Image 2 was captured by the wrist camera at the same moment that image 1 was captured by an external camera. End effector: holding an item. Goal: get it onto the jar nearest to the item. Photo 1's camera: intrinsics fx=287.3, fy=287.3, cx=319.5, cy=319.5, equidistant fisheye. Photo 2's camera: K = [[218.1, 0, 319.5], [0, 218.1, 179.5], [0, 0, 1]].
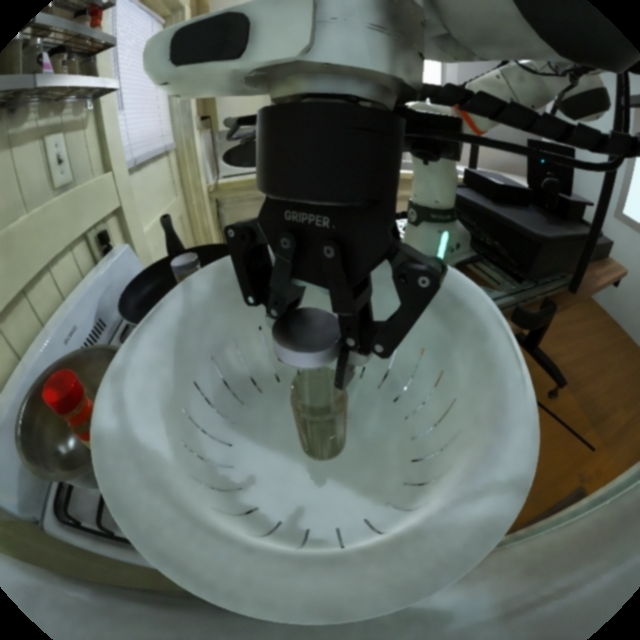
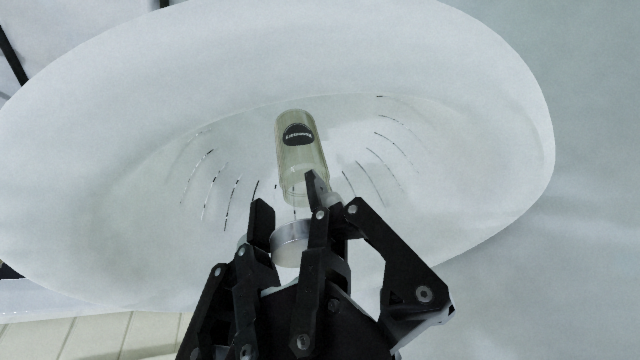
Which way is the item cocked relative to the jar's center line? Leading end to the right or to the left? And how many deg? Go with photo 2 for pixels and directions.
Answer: 1° left
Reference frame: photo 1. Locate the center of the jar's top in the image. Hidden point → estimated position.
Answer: [317, 385]
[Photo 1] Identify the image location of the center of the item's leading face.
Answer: [307, 344]
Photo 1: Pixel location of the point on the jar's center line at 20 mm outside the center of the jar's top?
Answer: [316, 367]
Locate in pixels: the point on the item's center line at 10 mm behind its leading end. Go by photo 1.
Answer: [307, 332]
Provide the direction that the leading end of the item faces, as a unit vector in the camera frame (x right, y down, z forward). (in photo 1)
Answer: [-0.01, 0.79, 0.62]
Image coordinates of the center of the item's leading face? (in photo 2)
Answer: [302, 235]
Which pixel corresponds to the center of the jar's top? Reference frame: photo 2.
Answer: [307, 194]
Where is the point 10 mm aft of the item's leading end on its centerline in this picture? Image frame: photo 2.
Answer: [304, 249]
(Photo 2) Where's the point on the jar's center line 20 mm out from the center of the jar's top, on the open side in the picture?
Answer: [311, 216]
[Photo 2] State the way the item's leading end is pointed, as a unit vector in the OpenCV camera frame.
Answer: [-0.20, -0.72, 0.66]
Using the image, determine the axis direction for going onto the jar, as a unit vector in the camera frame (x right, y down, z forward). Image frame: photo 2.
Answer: [-0.18, -0.77, 0.61]
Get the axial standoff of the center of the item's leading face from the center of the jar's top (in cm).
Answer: 3.4
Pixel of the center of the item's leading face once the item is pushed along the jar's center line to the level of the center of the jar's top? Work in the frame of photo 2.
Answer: [296, 196]
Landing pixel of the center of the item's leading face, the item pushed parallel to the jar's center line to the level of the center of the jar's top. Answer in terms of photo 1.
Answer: [311, 377]
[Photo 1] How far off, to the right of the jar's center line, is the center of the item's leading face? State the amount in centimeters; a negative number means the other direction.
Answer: -0.4
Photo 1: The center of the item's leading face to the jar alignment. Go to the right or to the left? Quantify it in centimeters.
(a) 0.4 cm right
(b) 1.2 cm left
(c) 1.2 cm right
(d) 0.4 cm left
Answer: a
